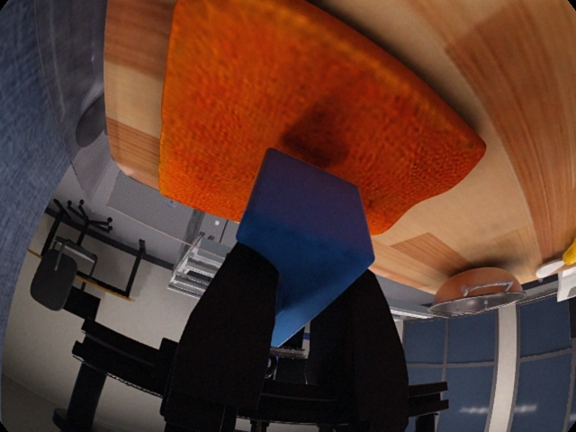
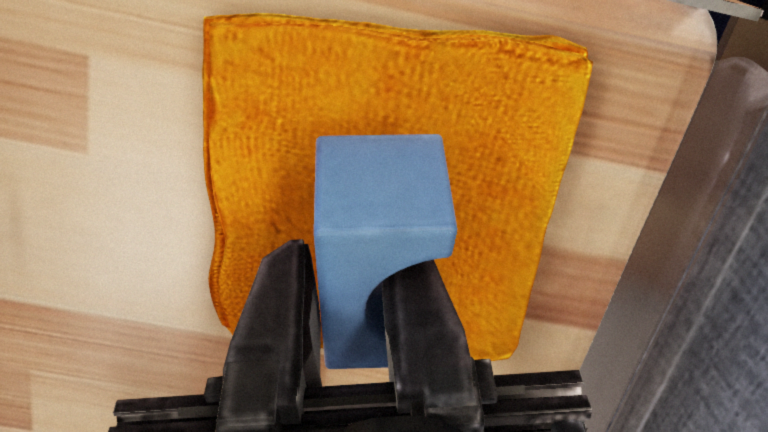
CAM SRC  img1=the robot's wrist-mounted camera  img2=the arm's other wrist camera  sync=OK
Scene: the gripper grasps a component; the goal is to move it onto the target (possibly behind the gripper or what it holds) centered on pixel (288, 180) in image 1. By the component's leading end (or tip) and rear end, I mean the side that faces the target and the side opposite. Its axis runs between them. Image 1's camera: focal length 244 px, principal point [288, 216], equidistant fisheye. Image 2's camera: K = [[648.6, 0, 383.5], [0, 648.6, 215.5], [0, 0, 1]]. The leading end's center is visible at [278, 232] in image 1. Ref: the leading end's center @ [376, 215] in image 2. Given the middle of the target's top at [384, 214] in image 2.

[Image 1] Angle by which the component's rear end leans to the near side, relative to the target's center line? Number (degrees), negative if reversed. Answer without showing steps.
23

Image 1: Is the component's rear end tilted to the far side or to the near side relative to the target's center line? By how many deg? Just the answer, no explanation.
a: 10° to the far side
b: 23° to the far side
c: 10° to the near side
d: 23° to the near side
d

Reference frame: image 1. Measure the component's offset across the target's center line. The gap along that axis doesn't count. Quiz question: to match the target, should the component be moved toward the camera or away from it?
Toward it

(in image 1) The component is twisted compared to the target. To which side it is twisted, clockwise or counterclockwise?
Counterclockwise

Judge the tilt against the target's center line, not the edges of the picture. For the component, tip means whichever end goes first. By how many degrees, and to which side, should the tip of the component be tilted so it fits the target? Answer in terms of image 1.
2° to the right

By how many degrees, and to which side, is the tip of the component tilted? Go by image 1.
2° to the left
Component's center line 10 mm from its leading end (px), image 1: [275, 253]
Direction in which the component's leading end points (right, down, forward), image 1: [0.08, -0.63, 0.78]
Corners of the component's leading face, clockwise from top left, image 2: [315, 132], [445, 132], [423, 277], [323, 279]
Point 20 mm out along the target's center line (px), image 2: [384, 247]
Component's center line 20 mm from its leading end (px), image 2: [380, 276]
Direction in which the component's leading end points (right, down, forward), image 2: [-0.05, -0.76, 0.65]
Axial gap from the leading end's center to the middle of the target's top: 17.0 mm
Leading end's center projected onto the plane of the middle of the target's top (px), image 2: [377, 188]
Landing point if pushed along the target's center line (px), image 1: [286, 193]

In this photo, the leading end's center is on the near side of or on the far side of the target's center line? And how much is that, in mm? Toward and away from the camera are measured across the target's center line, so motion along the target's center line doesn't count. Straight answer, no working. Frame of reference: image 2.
8.3 mm to the near side

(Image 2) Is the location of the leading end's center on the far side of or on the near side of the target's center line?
Near side
